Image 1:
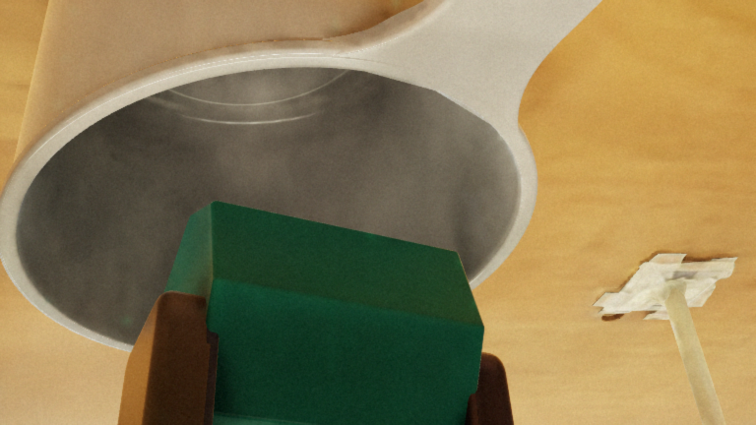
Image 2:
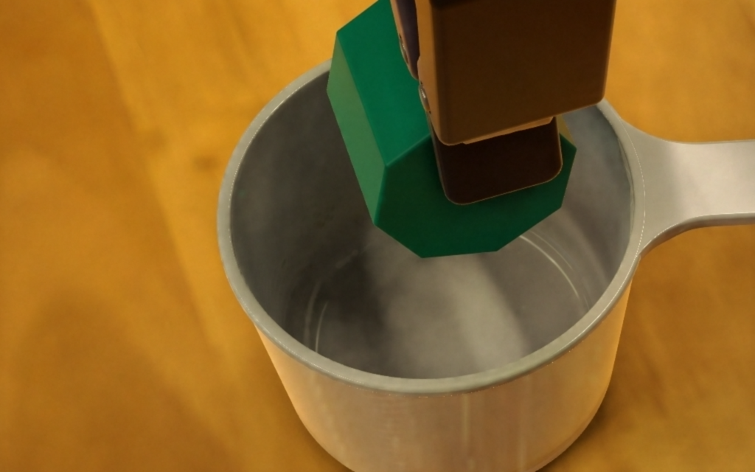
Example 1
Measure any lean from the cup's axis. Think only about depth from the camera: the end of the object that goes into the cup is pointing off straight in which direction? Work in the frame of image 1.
Away from the camera

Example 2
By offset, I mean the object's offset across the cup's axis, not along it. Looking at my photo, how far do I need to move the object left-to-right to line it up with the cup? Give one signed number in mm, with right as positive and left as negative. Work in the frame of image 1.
-1.1 mm

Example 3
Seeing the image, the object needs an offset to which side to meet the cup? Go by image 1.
The left

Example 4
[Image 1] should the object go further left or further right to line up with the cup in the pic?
further left
